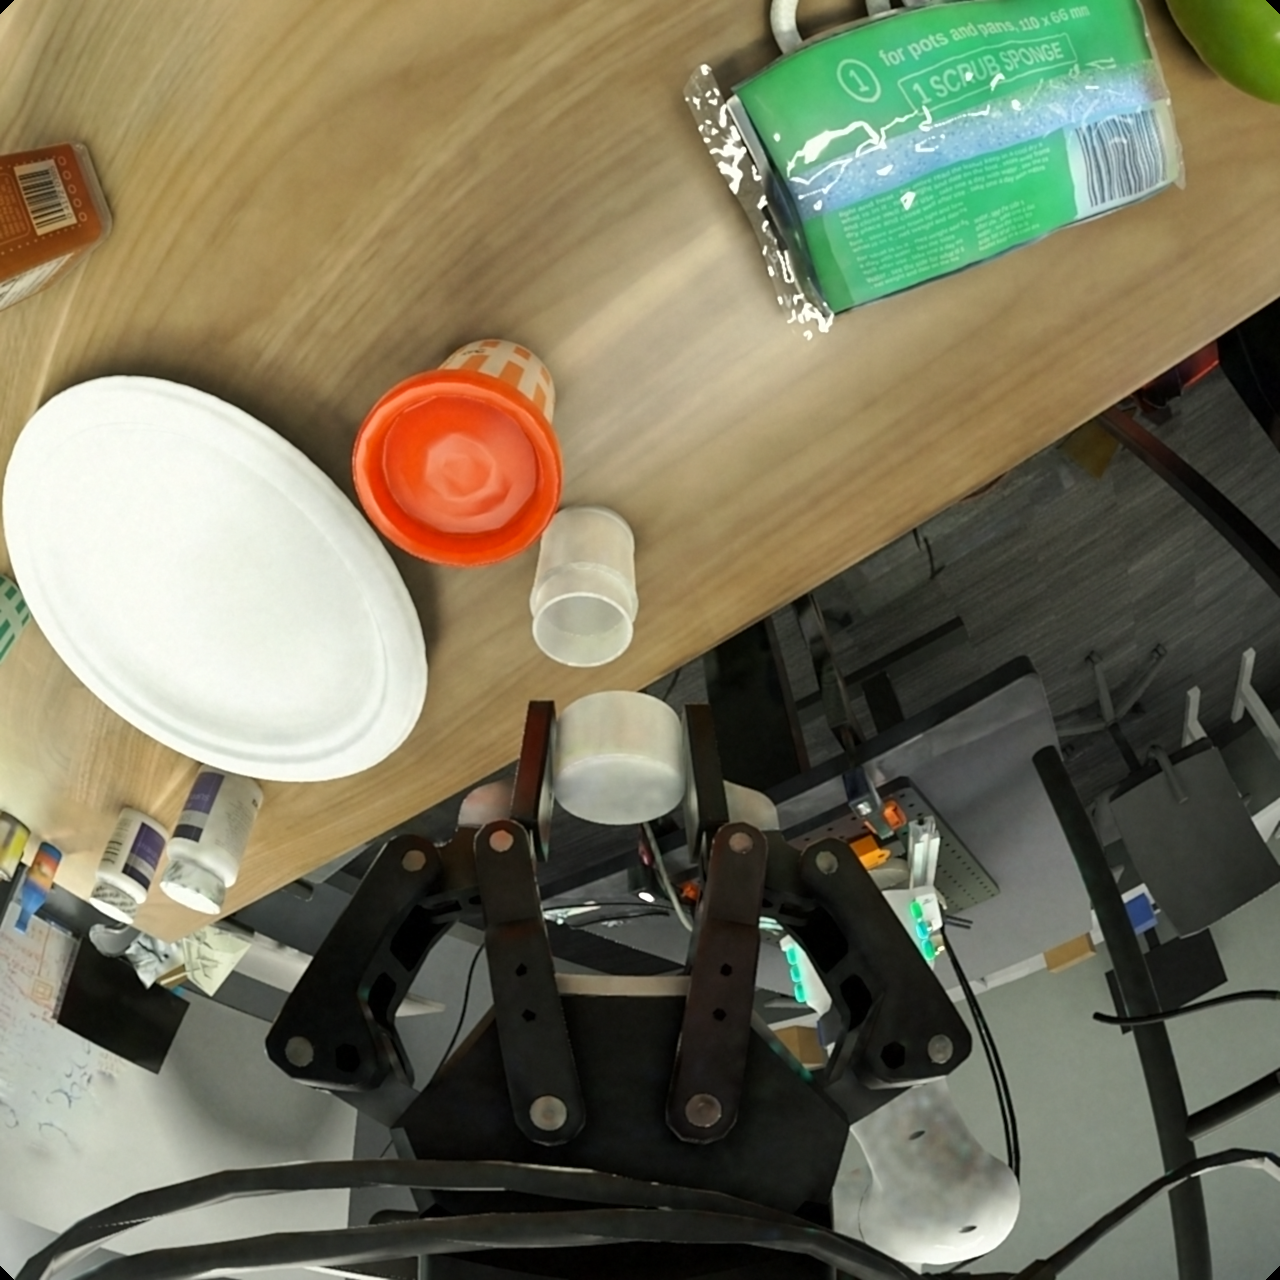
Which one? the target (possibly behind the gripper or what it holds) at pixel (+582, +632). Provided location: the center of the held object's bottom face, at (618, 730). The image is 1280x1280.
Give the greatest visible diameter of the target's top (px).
100 px
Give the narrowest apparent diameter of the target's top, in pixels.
75 px
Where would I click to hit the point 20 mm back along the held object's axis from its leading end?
(618, 796)
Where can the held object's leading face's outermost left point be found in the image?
(555, 729)
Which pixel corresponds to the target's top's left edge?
(531, 630)
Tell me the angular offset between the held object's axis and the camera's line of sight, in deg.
52.8°
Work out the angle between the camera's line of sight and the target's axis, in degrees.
42.4°
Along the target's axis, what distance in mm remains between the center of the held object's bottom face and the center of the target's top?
33.2 mm
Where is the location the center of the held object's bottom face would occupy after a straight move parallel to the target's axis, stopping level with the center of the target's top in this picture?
(618, 643)
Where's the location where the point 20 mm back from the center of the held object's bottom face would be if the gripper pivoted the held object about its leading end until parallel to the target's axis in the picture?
(618, 795)
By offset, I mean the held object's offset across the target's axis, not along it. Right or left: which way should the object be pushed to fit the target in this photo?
It should be pushed to the left.
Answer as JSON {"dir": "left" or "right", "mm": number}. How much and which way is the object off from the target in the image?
{"dir": "right", "mm": 10.9}
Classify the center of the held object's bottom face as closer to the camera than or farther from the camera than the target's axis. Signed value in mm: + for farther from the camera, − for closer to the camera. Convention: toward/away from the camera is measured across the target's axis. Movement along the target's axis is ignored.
4.1
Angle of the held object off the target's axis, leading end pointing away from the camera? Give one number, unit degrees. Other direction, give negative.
-1.4
